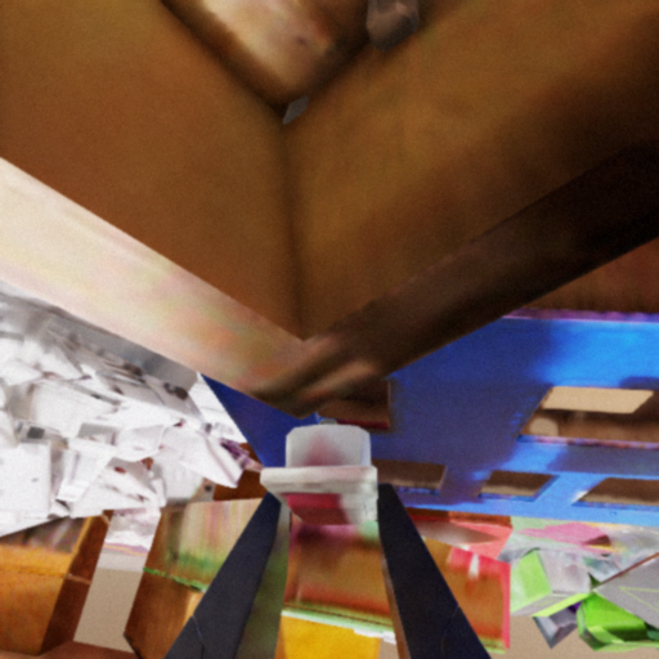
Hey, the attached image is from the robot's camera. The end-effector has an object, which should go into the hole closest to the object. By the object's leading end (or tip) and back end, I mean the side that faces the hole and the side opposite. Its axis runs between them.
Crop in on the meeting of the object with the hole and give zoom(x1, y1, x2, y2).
zoom(180, 310, 420, 550)
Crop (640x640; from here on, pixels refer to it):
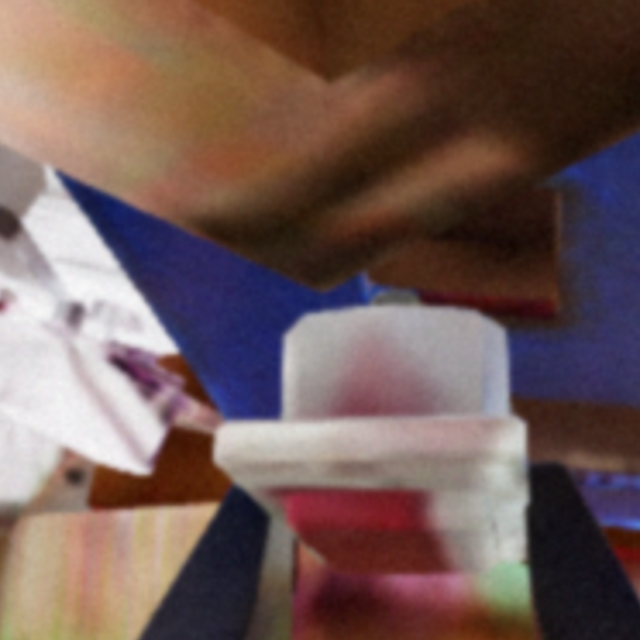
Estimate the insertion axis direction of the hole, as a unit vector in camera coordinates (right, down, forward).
[0.11, -0.86, 0.50]
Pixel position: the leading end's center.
(401, 317)
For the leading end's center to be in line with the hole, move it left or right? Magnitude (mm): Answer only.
right, 4.4 mm
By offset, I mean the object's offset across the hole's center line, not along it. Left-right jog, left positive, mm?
-4.4 mm
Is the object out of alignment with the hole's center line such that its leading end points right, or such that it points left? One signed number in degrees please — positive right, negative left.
-7
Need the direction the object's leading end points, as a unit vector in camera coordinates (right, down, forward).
[-0.01, -0.88, 0.47]
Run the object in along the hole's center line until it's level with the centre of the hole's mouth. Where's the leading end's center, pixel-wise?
(407, 263)
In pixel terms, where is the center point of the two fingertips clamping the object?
(425, 484)
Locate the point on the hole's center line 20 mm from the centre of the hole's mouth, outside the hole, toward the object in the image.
(432, 461)
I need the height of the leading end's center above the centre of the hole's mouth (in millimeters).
5.6 mm
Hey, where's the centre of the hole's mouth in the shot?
(453, 252)
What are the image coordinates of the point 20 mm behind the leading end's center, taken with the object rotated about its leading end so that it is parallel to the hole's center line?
(376, 530)
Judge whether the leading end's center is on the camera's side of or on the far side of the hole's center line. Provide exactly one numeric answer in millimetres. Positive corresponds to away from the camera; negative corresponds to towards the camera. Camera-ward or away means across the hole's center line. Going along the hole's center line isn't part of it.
4.3
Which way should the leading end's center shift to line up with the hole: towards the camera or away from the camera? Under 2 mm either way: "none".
towards
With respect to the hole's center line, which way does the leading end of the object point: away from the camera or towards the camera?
towards
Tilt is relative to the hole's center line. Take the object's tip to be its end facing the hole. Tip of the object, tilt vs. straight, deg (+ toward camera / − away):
2°
